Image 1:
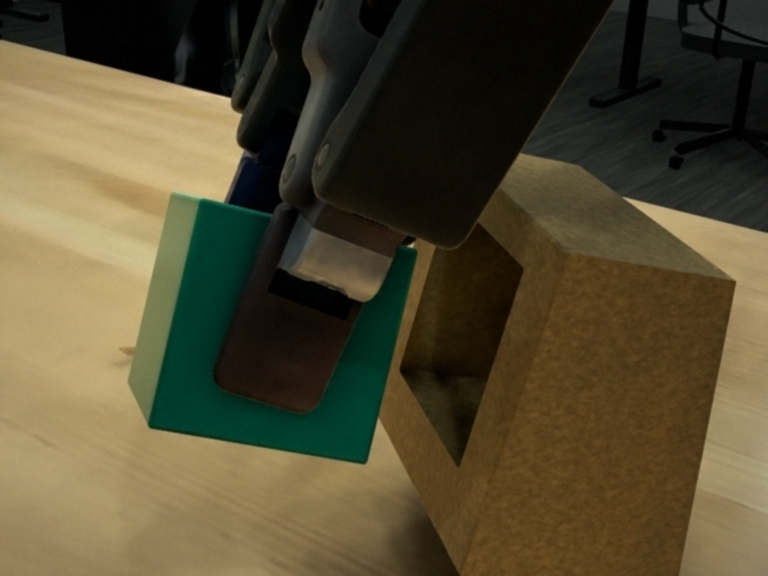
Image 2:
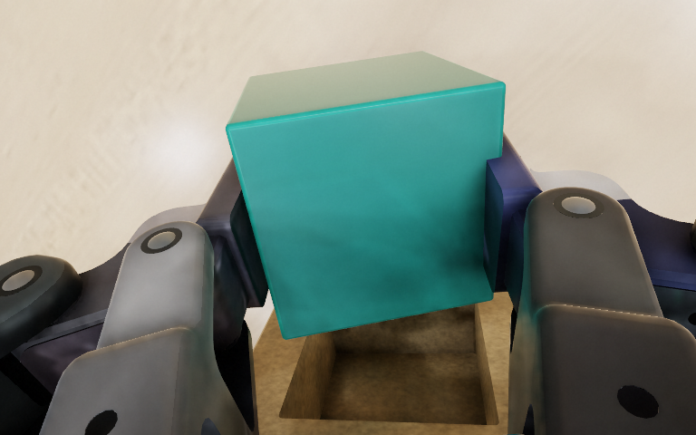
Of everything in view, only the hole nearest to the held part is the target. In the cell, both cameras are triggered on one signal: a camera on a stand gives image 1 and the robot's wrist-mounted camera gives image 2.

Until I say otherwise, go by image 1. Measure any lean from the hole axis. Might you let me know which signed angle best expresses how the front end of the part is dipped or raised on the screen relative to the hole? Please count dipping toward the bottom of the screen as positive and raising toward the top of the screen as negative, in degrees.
+4°
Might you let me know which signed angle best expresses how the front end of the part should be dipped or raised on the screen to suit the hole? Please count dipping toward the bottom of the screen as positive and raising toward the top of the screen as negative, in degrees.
-4°
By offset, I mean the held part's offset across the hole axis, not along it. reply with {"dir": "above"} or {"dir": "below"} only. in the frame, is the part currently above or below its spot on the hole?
{"dir": "below"}
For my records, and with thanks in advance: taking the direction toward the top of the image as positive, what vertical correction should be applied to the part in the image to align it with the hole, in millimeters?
+6.3 mm
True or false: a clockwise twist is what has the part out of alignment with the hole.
False
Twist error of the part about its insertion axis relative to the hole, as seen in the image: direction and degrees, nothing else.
counterclockwise 16°
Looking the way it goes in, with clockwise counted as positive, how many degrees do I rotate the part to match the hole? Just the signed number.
+16
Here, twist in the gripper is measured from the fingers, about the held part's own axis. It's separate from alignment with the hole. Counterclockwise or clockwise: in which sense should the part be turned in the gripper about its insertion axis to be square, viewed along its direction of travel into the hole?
Clockwise
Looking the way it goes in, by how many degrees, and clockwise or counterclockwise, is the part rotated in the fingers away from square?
It's rotated 10° counterclockwise away from square.
